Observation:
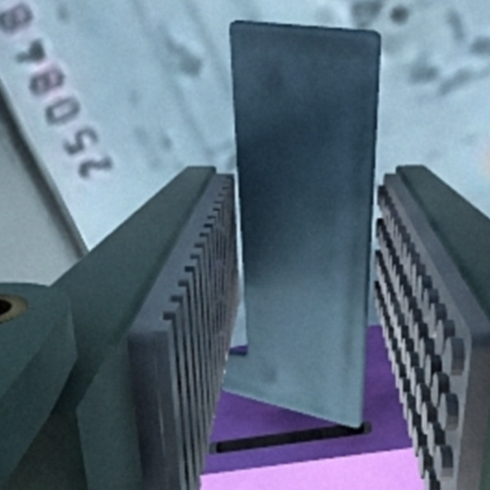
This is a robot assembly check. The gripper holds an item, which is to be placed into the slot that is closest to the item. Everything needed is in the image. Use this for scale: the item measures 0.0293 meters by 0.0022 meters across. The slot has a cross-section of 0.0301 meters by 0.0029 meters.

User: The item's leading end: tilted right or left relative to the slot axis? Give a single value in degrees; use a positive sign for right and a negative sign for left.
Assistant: -16
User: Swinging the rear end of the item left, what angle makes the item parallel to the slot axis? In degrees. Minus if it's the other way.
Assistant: 16
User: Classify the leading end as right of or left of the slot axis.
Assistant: right
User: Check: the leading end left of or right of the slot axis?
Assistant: right
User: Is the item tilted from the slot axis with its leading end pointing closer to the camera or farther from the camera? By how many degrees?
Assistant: closer, 10°
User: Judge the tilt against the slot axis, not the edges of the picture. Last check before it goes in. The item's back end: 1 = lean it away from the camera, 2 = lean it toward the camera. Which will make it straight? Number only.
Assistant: 2
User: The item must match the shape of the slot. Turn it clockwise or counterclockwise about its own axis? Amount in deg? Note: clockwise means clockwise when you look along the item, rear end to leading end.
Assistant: counterclockwise, 25°
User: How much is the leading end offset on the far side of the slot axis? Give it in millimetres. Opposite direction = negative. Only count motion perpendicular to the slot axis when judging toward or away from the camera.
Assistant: -2.3
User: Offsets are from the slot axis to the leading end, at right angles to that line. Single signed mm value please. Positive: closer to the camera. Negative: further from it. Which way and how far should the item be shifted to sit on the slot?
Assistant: -2.3
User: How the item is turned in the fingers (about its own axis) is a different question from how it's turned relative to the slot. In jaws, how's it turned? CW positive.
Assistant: +25°
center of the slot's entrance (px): [289, 438]
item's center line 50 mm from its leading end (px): [297, 135]
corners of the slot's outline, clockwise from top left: [216, 442], [363, 422], [364, 433], [215, 453]
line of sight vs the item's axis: 55°
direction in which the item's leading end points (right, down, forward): [-0.03, 0.84, 0.55]
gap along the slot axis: 10.7 mm
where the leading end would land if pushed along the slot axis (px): [300, 443]
